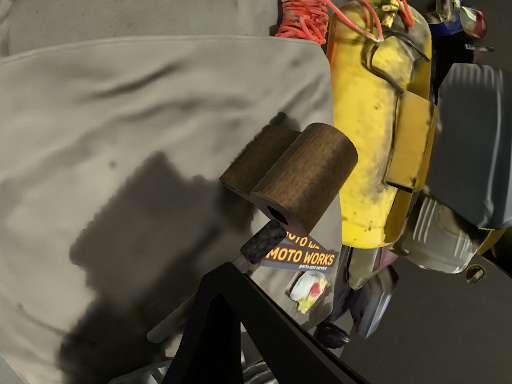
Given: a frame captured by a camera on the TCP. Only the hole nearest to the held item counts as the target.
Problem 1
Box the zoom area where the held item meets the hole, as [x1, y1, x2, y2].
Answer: [200, 190, 320, 310]
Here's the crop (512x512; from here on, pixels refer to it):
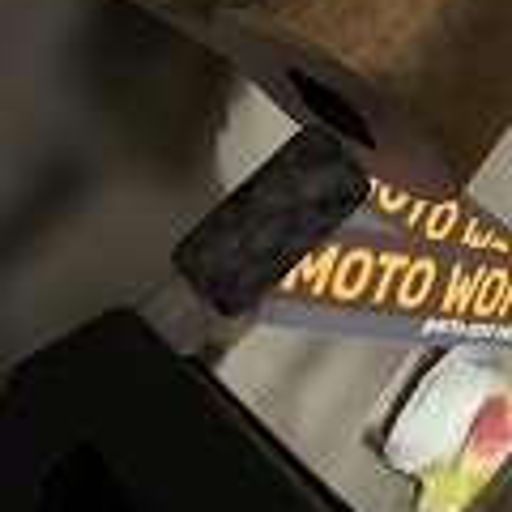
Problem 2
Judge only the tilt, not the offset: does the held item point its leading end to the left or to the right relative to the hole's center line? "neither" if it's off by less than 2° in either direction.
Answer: Right
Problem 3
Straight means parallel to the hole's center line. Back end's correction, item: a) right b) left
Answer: a
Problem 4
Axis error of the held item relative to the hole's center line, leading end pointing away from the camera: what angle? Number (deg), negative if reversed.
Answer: -8
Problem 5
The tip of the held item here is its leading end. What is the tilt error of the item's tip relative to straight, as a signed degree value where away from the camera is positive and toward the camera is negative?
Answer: -8°
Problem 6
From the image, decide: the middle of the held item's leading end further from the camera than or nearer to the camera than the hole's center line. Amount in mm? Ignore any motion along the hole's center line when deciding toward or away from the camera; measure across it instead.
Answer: Nearer, 9.6 mm
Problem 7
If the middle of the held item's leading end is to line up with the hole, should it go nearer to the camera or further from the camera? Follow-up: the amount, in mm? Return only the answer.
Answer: Further, 9.6 mm
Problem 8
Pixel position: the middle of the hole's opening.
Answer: (331, 109)
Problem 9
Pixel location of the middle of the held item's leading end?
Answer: (347, 151)
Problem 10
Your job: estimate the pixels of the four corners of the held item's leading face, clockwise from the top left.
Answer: (310, 111), (351, 148), (383, 191), (343, 154)
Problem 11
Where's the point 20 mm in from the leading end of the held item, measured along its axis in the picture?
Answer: (196, 292)
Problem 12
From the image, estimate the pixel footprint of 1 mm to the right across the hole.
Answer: 9.3
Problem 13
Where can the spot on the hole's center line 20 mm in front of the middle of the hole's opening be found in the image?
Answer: (214, 255)
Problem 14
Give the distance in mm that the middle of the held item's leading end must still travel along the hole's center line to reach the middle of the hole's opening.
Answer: 4.9 mm
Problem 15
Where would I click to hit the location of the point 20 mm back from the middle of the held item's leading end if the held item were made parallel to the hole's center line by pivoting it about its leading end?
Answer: (218, 313)
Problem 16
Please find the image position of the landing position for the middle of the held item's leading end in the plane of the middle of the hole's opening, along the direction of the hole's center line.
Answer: (377, 113)
